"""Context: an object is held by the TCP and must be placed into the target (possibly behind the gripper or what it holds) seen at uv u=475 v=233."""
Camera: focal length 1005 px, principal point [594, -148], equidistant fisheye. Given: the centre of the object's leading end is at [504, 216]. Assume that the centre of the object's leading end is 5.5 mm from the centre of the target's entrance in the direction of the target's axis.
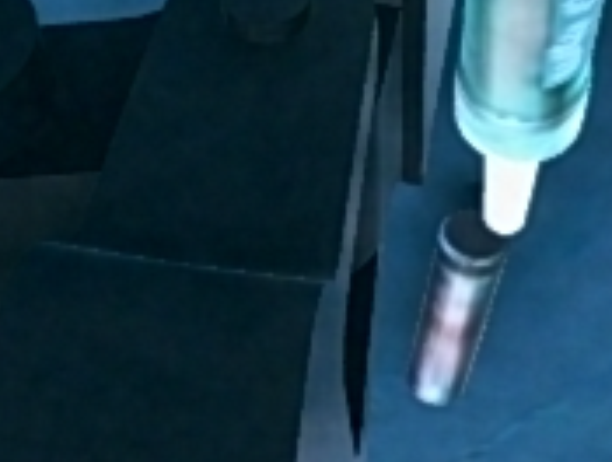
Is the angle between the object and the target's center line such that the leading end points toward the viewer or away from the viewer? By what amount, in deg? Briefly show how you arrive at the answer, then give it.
Leading end at [504, 216]
30 mm back along its center line: [518, 112]
If it were straight, that would be at [548, 68]
The difference has a component of 43.1 px toward the viewer
At about 4.98 px/mm, that's 43.1 / 4.98 = 8.7 mm
Its tail end leans asin(8.7 / 30) = 17° that way, so its leading end points away from the viewer
=> 17° away
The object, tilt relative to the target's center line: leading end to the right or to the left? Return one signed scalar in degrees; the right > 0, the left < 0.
4
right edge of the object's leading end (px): [524, 221]
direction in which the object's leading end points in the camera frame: [-0.13, 0.72, 0.68]
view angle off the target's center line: 41°
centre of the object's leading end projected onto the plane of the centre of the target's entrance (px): [497, 238]
